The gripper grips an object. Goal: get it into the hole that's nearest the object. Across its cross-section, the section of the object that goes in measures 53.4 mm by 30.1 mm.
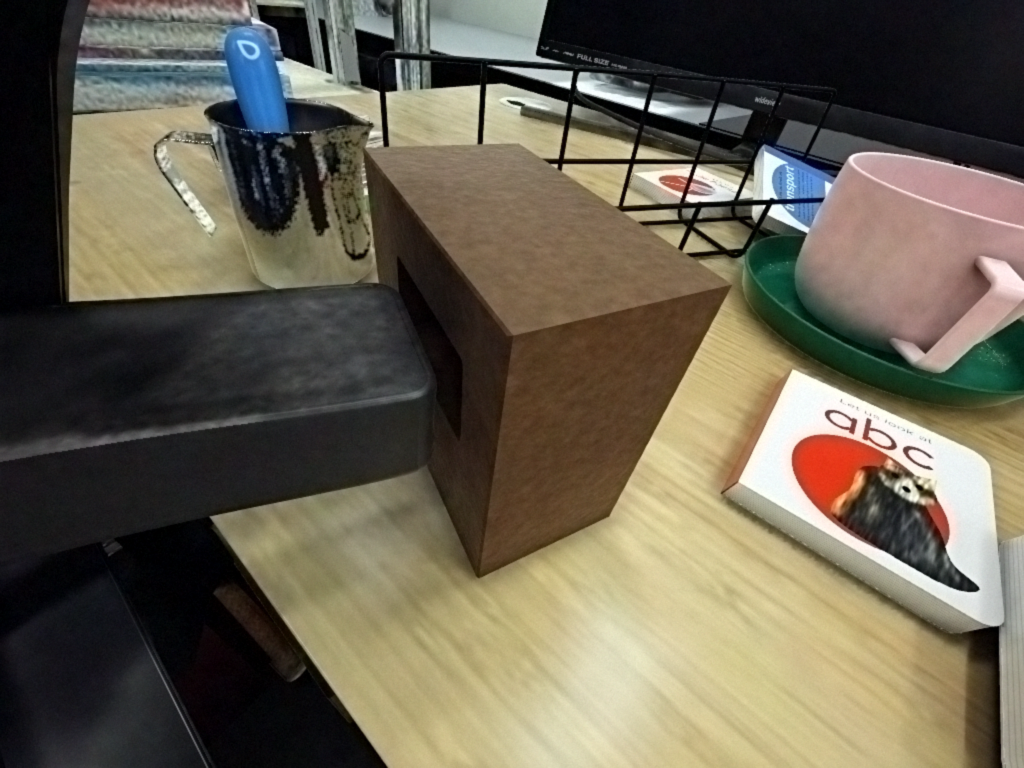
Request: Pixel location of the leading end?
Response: (418, 368)
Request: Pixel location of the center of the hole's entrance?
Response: (425, 342)
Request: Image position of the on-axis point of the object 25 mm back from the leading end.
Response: (325, 380)
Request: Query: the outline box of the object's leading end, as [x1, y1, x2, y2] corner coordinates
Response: [400, 294, 442, 454]
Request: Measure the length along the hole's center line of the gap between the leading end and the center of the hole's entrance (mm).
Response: 4.6 mm
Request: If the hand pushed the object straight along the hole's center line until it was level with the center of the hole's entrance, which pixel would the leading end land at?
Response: (433, 364)
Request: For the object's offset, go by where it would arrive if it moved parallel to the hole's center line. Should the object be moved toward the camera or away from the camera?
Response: away from the camera
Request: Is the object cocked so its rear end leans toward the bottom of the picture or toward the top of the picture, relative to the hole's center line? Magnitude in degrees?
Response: Up, 6°
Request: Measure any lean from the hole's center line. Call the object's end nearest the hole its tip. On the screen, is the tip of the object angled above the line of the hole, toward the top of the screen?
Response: No
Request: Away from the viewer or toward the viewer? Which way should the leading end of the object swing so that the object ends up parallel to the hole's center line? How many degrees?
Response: 0°
